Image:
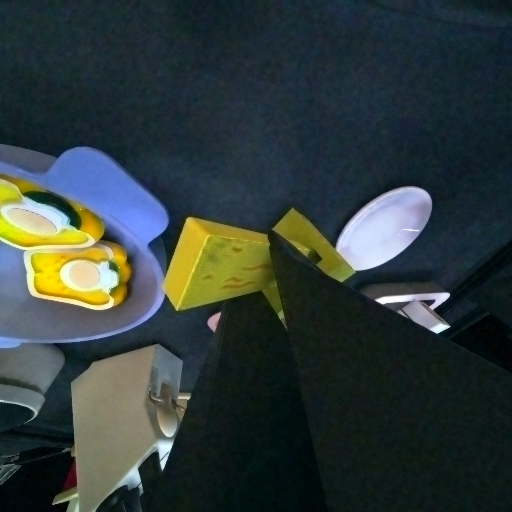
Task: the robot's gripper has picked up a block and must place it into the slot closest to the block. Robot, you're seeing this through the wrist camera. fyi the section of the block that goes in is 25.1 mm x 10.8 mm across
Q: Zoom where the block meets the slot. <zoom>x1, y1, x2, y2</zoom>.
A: <zoom>160, 110, 400, 350</zoom>
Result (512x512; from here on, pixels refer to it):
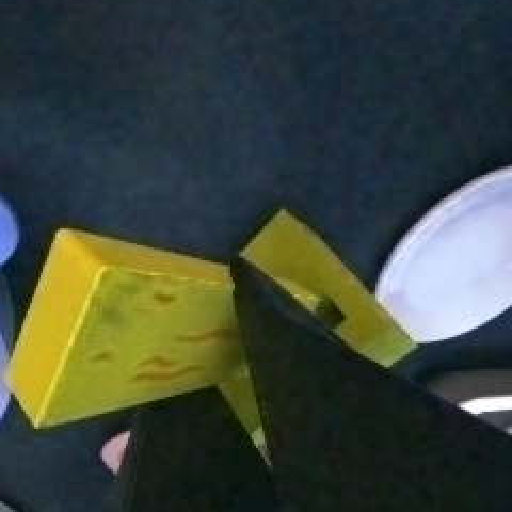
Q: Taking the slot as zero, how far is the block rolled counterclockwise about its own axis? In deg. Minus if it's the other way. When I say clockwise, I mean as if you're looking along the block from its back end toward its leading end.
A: 15
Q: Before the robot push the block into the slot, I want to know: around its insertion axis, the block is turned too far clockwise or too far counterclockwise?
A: Too far counterclockwise
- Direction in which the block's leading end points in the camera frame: [0.58, 0.02, 0.81]
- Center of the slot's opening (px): (299,332)
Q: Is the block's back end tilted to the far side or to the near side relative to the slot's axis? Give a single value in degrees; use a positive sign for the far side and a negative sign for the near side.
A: -13
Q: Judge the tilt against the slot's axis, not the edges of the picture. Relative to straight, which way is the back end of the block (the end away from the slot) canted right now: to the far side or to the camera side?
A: Camera side
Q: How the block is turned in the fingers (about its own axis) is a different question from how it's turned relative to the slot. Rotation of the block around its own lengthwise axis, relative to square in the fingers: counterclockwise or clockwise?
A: Counterclockwise
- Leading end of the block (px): (283,325)
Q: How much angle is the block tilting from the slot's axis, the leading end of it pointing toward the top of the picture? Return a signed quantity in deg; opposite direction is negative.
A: 10
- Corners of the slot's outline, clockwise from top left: (258,344), (321,287), (346,318), (276,375)
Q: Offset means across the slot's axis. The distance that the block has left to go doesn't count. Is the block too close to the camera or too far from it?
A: Too far
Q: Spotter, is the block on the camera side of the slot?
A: No
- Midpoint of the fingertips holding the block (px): (218,314)
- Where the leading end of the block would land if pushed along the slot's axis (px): (292,329)
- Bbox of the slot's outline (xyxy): [258, 287, 346, 375]
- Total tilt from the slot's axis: 16°
